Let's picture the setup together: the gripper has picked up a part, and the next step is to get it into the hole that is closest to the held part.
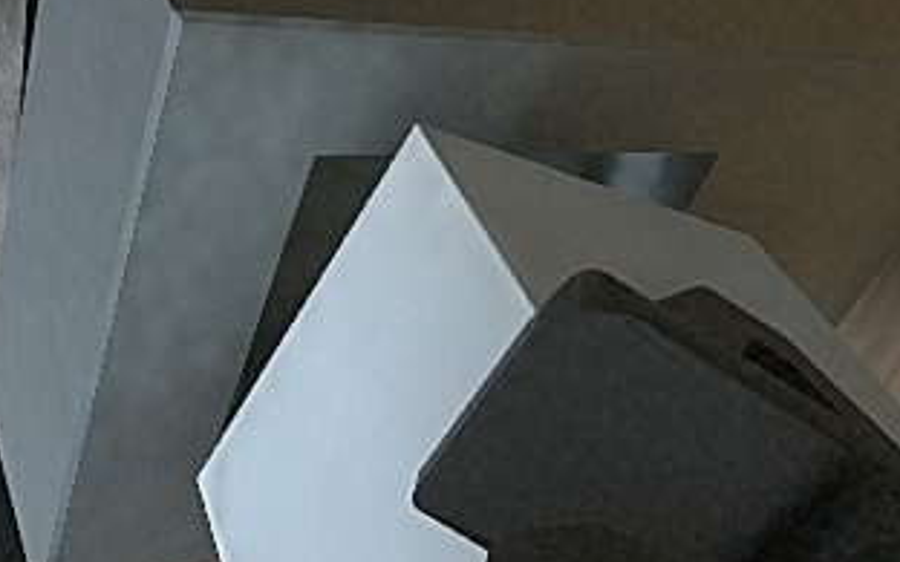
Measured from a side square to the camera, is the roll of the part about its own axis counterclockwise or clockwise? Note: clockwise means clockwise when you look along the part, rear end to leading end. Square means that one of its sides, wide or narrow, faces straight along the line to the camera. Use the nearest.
Counterclockwise
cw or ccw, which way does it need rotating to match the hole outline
ccw
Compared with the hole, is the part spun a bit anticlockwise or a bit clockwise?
clockwise
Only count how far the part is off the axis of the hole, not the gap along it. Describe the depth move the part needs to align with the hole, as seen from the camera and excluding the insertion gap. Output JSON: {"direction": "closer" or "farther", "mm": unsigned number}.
{"direction": "farther", "mm": 5.7}
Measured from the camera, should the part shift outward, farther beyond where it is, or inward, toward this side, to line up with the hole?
Outward
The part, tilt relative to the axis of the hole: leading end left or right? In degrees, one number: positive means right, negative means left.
1
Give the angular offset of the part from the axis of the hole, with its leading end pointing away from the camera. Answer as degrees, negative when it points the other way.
7
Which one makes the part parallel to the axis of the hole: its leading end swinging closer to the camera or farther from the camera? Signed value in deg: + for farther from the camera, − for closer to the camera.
-7
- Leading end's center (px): (485, 351)
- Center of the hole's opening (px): (460, 323)
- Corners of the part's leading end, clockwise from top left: (416, 120), (752, 235), (533, 512), (195, 478)
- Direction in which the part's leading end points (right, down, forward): [-0.38, -0.62, 0.69]
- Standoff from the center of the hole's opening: 10.6 mm
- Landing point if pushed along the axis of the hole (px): (455, 302)
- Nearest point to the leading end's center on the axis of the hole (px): (489, 372)
